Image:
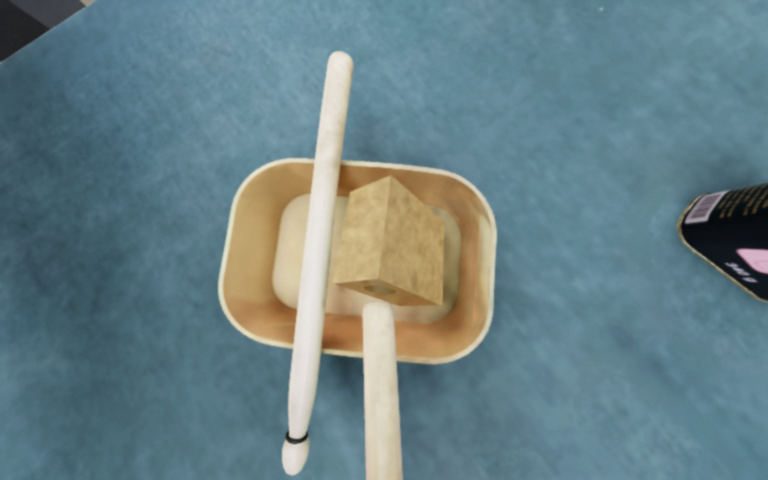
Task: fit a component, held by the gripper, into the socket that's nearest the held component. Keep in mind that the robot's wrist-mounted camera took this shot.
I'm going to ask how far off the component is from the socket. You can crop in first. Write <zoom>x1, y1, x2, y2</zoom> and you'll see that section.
<zoom>280, 240, 450, 410</zoom>
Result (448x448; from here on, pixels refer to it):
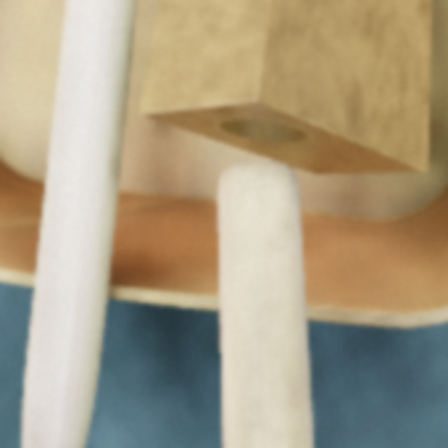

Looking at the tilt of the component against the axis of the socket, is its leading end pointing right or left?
left

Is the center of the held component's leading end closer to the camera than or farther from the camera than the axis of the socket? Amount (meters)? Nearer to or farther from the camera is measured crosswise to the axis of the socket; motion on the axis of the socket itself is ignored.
Hard to tell from this view: somewhere between 0.007 m closer and 0.004 m farther. I'd look again from closer, or from another side.

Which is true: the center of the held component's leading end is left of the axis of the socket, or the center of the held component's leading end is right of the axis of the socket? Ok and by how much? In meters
left, 0.001 m

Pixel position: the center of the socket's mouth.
[264, 131]

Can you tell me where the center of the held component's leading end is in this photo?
[257, 163]

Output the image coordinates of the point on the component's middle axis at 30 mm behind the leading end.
[262, 335]

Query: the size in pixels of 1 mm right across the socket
5.1

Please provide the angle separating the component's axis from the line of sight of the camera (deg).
80°

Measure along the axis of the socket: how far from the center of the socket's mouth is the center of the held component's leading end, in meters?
0.006 m

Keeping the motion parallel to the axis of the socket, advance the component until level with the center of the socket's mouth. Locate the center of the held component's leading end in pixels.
[261, 131]
